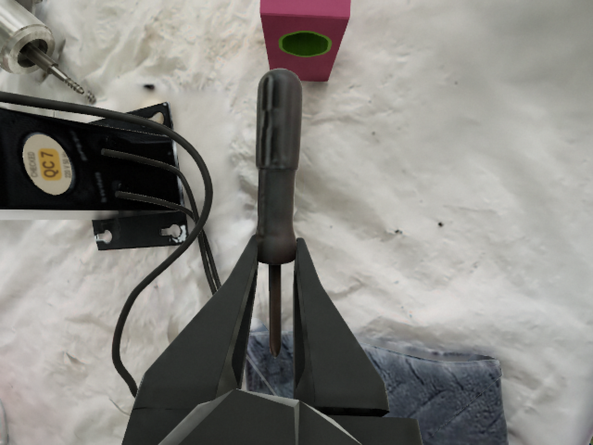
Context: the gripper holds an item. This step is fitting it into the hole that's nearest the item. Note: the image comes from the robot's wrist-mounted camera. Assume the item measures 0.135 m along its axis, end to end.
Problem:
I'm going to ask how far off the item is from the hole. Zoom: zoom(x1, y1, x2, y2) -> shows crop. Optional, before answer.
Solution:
zoom(110, 0, 480, 370)
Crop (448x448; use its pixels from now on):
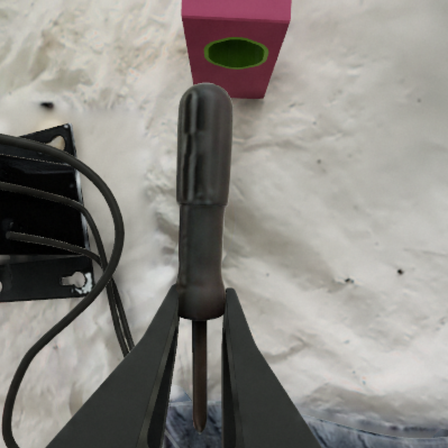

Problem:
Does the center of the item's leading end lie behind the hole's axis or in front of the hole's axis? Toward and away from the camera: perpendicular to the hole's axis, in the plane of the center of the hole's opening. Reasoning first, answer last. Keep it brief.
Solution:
Leading end at (207, 86), hole at (235, 54)
Gap along the axis ≈ 17.2 mm
Pushed straight in, it lands at (208, 35)
Its miss has a component of 17.4 px toward the viewer
Scale that way ≈ 1.36 px/mm
Offset = 17.4 / 1.36 = 12.8 mm
=> In front

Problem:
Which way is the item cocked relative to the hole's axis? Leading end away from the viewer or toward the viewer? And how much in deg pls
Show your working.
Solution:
If it were straight, the item would be seen about 70° from end-on
It's seen about 71° from end-on
Its back end leans 71 - 70 = 1° away from the viewer, so its leading end points toward the viewer
=> Toward, 1°

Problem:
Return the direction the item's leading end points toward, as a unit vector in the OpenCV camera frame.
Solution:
[0.04, -0.99, -0.14]
